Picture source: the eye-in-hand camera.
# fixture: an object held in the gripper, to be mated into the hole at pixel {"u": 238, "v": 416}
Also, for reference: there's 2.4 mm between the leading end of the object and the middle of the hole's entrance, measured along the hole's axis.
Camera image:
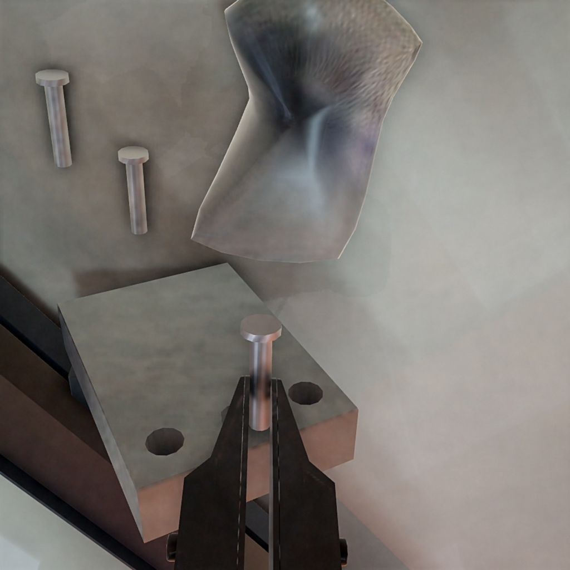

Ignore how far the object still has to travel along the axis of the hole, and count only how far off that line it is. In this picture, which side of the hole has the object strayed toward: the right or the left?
It has strayed toward the right.
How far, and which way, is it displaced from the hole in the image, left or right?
5.6 mm right
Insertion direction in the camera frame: [-0.02, 0.85, 0.53]
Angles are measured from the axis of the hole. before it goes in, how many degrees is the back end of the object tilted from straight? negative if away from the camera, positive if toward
-4°
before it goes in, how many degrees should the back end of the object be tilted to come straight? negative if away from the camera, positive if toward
+4°
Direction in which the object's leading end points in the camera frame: [-0.03, 0.88, 0.47]
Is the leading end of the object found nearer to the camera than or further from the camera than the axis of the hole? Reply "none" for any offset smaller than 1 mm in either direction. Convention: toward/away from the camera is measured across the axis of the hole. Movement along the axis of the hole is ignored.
Nearer
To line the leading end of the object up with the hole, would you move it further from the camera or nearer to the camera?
Further
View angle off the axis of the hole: 47°
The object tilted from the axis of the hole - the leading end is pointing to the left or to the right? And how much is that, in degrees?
Left, 1°
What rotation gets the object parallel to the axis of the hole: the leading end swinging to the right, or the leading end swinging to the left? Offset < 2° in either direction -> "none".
none
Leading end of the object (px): (259, 423)
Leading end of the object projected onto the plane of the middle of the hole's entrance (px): (259, 430)
